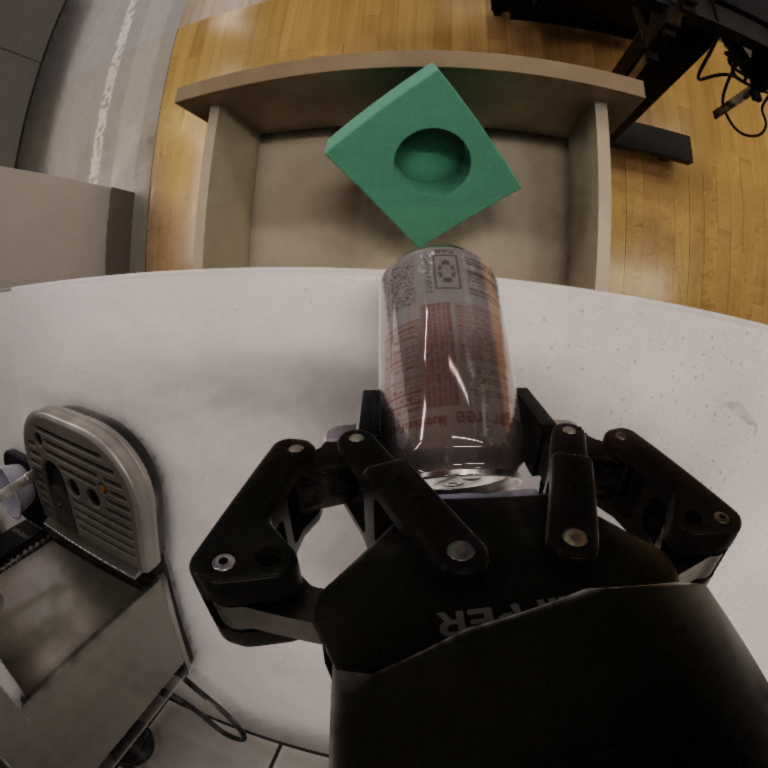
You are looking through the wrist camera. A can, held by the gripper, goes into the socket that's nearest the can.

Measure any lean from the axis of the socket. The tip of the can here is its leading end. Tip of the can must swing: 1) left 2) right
1
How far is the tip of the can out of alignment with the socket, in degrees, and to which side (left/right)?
3.8 degrees, right
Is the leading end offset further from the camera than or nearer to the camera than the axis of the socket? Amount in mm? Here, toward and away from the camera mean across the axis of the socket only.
Further, 0.9 mm
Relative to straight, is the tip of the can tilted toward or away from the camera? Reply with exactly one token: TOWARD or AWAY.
TOWARD
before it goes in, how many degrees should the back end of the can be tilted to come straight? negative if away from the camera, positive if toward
+10.1°
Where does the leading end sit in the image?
x=436, y=275
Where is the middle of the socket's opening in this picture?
x=432, y=163
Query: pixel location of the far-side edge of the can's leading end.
x=444, y=302
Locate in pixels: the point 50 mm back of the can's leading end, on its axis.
x=445, y=363
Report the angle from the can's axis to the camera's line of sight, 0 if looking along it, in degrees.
49.8°
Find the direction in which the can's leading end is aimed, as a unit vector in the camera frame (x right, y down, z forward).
[0.00, -0.91, 0.42]
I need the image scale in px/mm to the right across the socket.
1.3
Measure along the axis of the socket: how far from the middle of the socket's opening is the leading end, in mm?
135.5 mm
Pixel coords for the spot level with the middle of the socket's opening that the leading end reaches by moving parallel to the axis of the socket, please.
x=415, y=168
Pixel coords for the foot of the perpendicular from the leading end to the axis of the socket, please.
x=463, y=268
